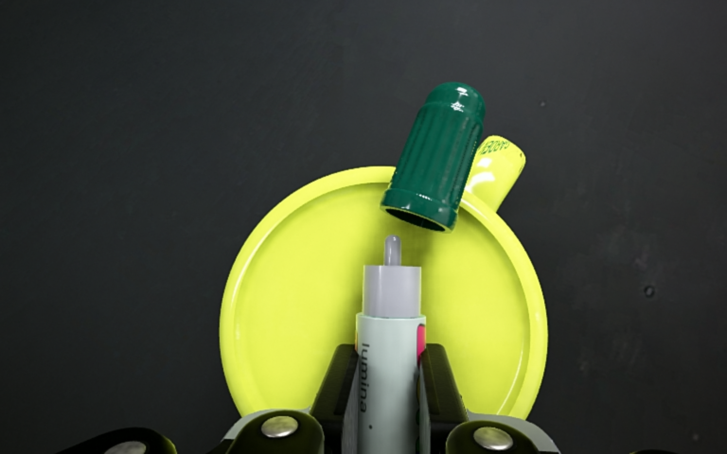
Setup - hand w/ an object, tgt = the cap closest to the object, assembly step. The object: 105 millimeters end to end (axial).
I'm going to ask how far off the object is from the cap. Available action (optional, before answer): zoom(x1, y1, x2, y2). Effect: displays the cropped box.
zoom(190, 140, 480, 430)
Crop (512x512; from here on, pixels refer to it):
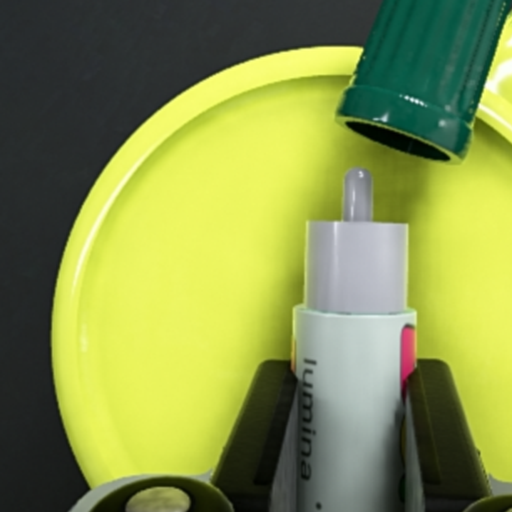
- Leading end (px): (358, 166)
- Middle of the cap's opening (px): (397, 141)
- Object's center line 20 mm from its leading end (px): (355, 317)
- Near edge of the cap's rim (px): (401, 132)
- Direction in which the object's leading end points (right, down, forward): [0.02, -0.99, 0.11]
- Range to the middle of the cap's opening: 9.6 cm
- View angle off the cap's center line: 81 deg
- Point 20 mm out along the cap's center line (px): (346, 283)
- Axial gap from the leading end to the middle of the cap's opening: 4.9 mm
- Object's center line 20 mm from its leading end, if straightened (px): (307, 307)
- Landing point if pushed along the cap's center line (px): (370, 132)

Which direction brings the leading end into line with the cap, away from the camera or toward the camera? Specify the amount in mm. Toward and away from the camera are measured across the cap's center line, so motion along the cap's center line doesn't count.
0.6 mm toward

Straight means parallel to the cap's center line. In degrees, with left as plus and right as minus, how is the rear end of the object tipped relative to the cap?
-19°

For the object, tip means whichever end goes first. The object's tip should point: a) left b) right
b

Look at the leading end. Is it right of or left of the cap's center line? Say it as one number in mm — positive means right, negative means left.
-3.7

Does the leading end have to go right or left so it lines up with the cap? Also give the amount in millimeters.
3.7 mm right
